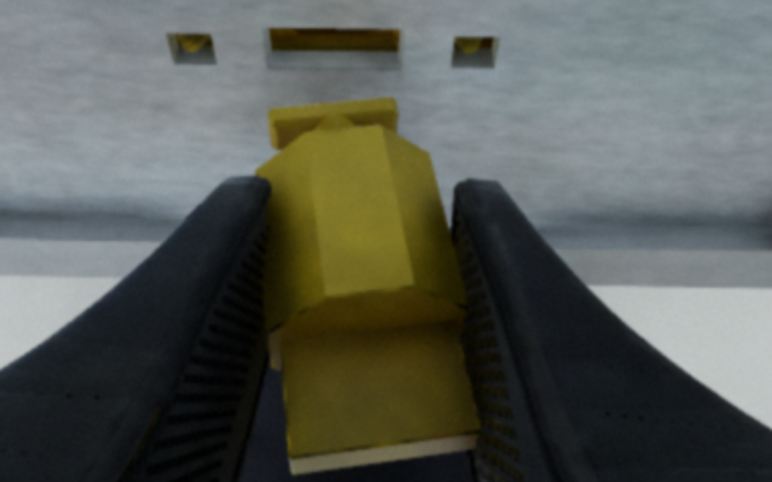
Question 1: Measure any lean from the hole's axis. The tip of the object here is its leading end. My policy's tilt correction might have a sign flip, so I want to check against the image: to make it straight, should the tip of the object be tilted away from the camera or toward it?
The tip should be tilted toward the camera.
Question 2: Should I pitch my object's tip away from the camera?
No.
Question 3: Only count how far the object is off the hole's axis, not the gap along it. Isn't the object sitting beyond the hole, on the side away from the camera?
Yes
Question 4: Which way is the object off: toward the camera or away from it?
Away from the camera, 4 mm.
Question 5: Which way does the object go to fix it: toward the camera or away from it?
Toward the camera, 4 mm.
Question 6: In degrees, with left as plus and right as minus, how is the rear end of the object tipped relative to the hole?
-9°
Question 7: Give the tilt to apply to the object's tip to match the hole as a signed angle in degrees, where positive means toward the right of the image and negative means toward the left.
+9°
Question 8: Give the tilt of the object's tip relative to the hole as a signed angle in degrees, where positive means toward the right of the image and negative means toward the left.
-9°
